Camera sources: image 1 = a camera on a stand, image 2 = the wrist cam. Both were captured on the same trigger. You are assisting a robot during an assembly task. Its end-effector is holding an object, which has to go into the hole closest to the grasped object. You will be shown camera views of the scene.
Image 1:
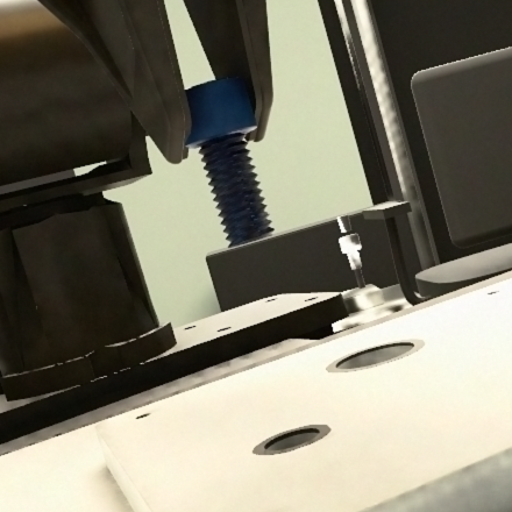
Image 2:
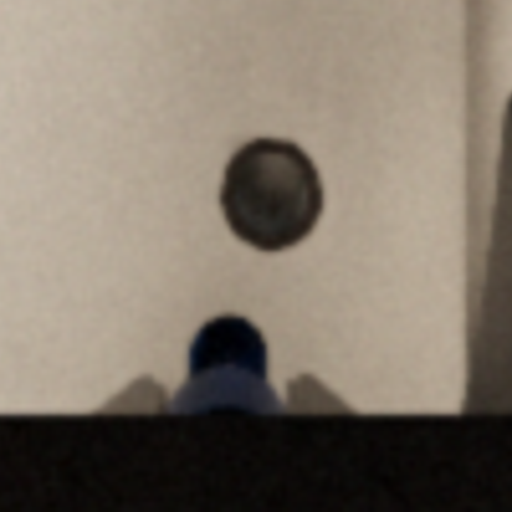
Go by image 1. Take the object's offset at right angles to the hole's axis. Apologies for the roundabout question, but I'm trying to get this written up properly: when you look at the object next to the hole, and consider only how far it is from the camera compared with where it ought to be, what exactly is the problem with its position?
It's too far from the camera

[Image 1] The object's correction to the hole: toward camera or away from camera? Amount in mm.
Toward camera, 7 mm.

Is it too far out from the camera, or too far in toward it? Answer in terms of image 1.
Too far out from the camera, 7 mm.

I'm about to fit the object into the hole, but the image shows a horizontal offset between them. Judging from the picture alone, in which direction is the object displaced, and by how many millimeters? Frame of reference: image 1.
Right, 3 mm.

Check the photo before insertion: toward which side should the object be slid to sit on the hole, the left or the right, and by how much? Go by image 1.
The left, 3 mm

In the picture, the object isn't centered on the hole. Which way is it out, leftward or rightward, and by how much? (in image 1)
Rightward, 3 mm
